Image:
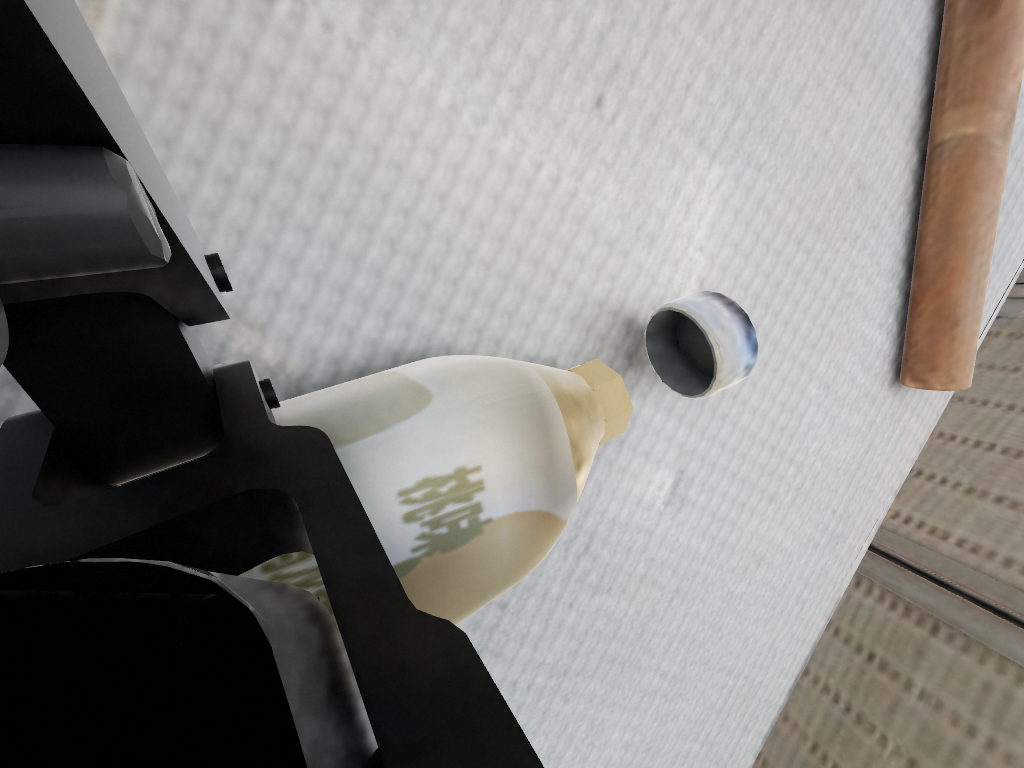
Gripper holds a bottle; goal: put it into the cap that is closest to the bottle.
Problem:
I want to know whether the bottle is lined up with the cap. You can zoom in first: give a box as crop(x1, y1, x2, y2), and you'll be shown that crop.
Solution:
crop(280, 170, 780, 670)
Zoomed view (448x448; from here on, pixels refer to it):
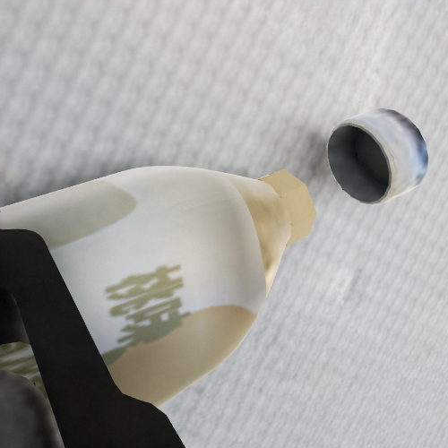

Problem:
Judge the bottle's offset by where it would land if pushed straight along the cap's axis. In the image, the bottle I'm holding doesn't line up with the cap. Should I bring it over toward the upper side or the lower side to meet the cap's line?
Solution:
upper

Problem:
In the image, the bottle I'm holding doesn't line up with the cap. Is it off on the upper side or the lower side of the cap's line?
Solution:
lower

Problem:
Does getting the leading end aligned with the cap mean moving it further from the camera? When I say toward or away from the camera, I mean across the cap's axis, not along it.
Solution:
no

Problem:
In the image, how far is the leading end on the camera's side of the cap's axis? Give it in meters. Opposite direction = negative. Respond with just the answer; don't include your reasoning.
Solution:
-0.0154

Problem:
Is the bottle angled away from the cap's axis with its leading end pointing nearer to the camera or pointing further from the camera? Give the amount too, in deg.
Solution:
further, 14.8°

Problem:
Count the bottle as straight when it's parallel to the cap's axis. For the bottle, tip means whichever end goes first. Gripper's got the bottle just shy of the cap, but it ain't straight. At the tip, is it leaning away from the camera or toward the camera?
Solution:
Away
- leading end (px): x=287, y=203
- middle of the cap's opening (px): x=355, y=164
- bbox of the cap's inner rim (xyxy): [327, 125, 389, 202]
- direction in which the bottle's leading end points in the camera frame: [0.83, -0.31, 0.45]
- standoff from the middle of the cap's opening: 0.0257 m
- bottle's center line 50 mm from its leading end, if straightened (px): x=176, y=251
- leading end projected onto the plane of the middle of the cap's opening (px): x=337, y=181
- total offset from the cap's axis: 0.0159 m
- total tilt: 14.8°
